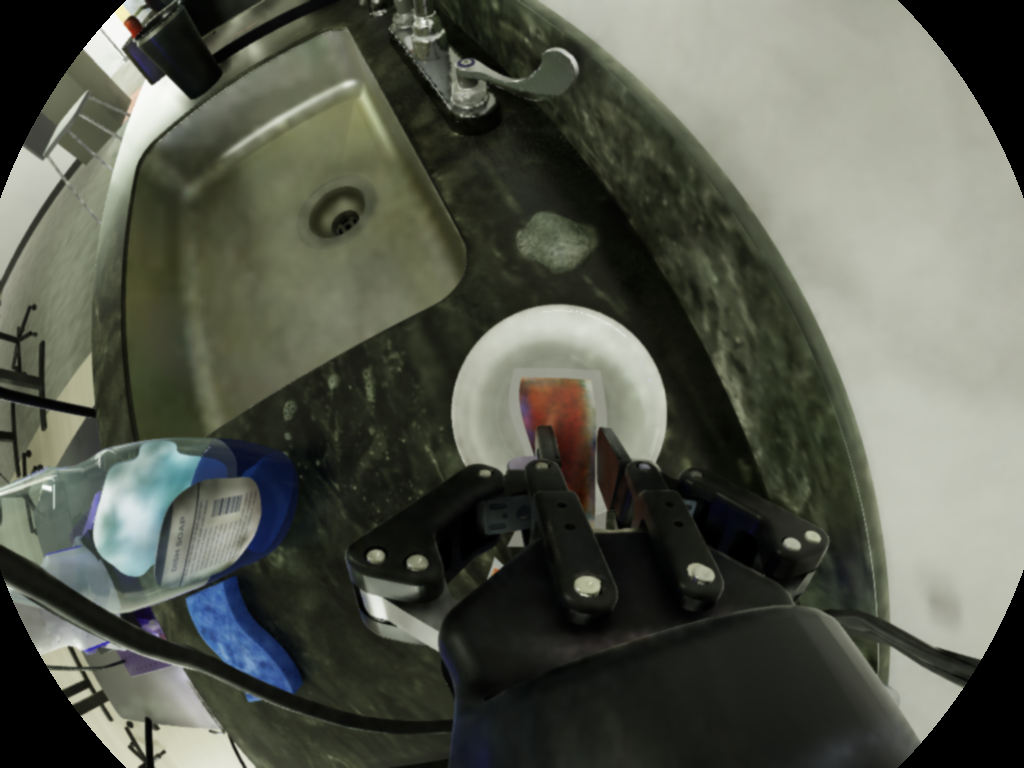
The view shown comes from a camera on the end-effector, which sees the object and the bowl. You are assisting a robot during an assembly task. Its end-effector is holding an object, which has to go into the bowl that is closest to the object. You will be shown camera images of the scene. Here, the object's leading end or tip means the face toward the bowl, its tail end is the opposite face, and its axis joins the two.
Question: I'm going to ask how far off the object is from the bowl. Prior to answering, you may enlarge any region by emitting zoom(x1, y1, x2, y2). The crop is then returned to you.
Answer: zoom(320, 180, 760, 620)
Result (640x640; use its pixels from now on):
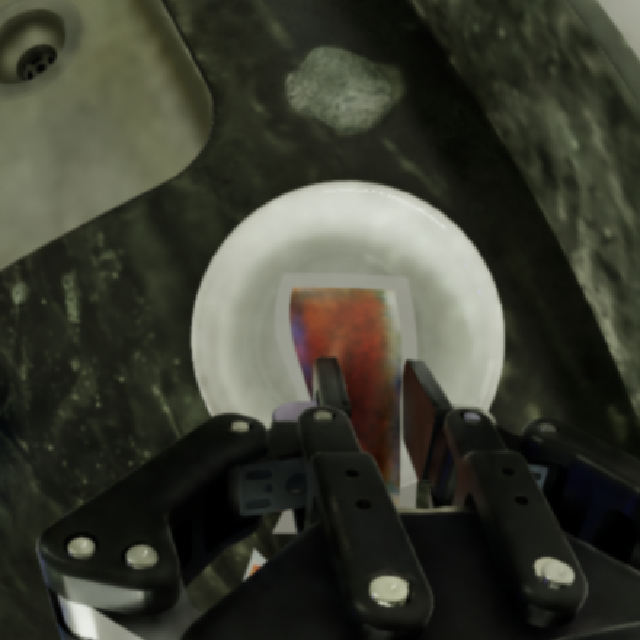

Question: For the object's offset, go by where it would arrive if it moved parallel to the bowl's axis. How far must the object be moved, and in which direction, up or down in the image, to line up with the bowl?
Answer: 24.3 mm up

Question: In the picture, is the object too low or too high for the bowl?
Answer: It's too low in the picture.

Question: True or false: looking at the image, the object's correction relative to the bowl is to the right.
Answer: True

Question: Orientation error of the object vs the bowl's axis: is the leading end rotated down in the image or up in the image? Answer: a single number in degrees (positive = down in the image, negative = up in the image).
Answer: +20

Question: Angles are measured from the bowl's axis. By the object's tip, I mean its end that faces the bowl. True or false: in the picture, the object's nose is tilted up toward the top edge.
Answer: False

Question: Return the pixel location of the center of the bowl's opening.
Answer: (354, 335)

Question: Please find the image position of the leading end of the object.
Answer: (339, 407)

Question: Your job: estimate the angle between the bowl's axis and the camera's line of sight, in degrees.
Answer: 9

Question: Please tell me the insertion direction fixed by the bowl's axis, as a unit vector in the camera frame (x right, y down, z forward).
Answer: [0.00, 0.14, 0.99]

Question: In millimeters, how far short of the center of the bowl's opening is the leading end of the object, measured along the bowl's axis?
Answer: Unclear from nearly end-on: probably 13 to 34 mm. A look from the side would help.

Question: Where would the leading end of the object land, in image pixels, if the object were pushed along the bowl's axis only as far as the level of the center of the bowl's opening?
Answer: (331, 403)
